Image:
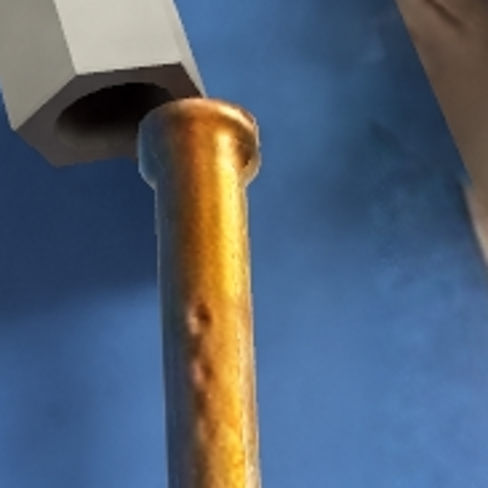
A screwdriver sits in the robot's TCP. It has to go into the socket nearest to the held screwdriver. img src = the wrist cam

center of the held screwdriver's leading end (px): [197, 123]
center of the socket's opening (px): [114, 117]
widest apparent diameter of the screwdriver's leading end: 120 px
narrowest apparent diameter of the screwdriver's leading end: 66 px
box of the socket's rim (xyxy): [53, 82, 174, 149]
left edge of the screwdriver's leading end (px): [138, 129]
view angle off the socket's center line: 62°
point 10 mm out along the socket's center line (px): [136, 186]
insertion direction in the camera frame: [-0.31, -0.89, 0.35]
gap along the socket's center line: 4 mm
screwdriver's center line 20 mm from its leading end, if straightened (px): [246, 265]
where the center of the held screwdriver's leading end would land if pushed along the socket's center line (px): [188, 97]

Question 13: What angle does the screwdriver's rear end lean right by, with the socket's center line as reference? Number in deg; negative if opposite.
-14

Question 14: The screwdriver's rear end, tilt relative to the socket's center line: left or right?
left

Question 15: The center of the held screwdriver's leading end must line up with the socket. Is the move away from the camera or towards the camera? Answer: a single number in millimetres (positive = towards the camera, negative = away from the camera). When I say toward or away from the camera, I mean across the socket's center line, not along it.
1

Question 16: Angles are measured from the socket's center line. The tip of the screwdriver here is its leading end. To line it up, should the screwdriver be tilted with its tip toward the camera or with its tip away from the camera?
Tilt it 7° with its tip toward the camera.

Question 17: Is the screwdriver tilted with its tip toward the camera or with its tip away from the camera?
It's tilted 7° with its tip away from the camera.
